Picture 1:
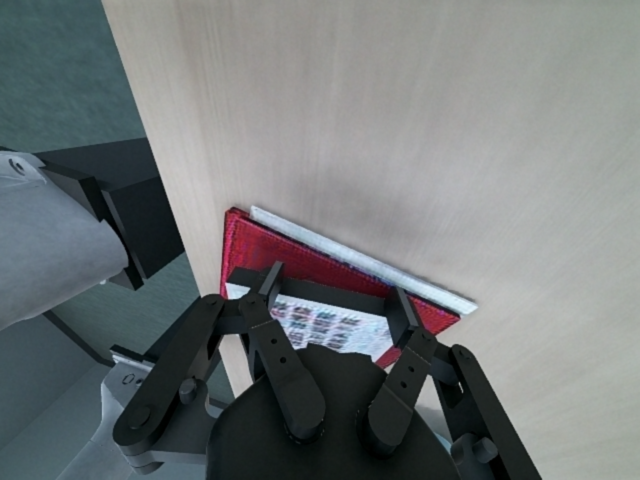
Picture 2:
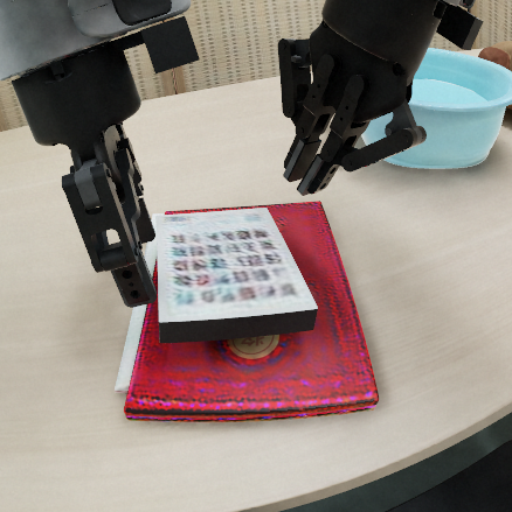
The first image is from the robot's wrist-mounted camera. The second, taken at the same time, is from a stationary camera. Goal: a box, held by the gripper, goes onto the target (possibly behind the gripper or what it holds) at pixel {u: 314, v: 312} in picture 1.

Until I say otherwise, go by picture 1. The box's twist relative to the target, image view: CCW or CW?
CCW
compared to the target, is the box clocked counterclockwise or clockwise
counterclockwise
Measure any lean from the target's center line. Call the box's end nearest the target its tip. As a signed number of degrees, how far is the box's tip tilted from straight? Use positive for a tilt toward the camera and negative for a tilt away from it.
+6°
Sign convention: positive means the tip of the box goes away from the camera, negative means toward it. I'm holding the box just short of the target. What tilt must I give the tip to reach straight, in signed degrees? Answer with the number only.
6
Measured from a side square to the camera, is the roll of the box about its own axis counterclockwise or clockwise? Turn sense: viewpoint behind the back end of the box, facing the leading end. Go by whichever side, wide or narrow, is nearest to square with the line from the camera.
clockwise
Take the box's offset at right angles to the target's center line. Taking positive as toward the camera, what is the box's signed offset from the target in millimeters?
+18.3 mm
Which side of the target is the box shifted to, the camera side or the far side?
The camera side, 18.3 mm.
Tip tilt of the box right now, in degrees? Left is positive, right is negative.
+8°
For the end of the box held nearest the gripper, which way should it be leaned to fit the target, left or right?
left
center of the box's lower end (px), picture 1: (313, 314)
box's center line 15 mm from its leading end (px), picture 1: (311, 329)
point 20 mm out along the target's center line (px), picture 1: (309, 329)
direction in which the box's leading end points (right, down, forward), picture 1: [0.13, -0.65, 0.75]
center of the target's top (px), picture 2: (249, 284)
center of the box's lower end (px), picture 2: (224, 273)
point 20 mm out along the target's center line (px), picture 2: (248, 264)
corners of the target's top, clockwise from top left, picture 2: (164, 210), (320, 198), (381, 401), (121, 411)
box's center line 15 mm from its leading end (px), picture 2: (225, 256)
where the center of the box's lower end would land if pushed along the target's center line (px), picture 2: (225, 288)
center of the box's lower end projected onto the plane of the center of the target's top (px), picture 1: (317, 302)
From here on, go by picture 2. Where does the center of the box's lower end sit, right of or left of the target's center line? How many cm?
left, 1.81 cm
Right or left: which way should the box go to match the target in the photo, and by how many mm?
Right, 18.1 mm
